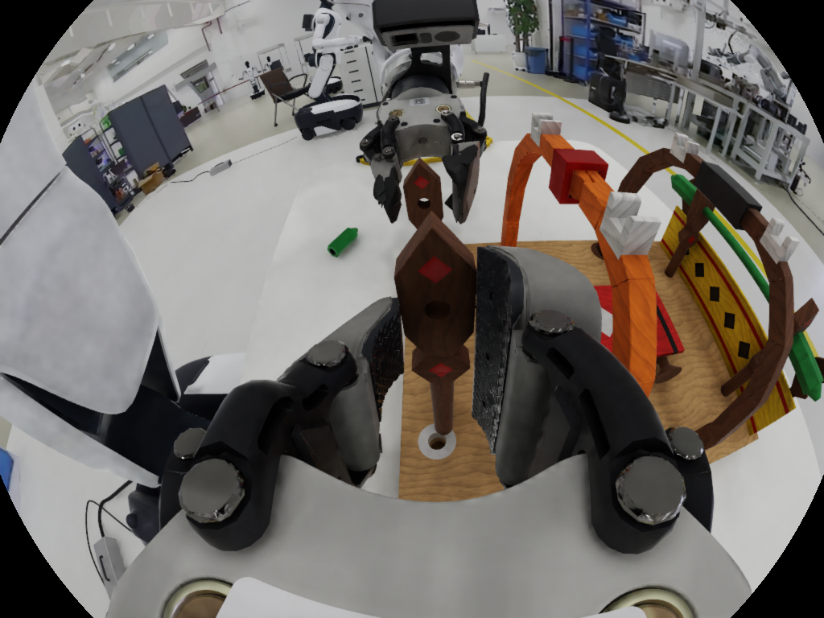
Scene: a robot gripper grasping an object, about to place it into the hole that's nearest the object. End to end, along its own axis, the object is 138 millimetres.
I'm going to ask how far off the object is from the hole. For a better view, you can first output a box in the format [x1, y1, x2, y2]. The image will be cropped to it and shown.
[400, 380, 500, 480]
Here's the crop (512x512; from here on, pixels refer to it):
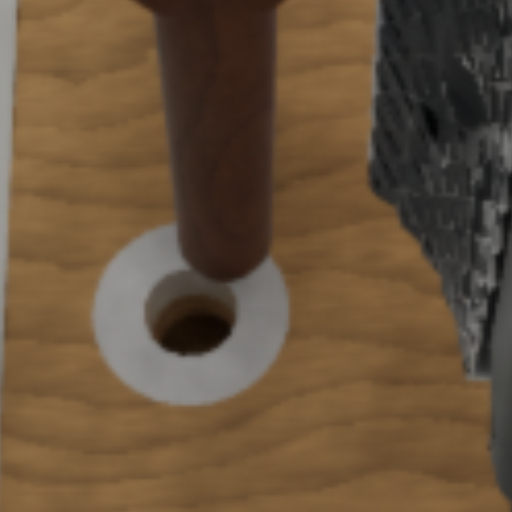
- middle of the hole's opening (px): (190, 312)
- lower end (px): (225, 250)
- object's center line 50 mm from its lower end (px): (216, 46)
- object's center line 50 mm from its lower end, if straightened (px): (206, 100)
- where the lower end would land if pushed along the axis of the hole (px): (227, 265)

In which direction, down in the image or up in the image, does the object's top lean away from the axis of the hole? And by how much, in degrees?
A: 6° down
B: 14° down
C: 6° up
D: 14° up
C

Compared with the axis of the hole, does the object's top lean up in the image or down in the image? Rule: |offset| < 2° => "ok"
up

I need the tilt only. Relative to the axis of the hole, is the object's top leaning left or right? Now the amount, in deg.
right, 1°

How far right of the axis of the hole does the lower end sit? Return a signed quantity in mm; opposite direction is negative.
+5

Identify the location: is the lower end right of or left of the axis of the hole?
right

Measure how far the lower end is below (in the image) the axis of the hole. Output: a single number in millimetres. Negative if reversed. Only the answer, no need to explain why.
-6

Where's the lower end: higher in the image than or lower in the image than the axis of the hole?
higher
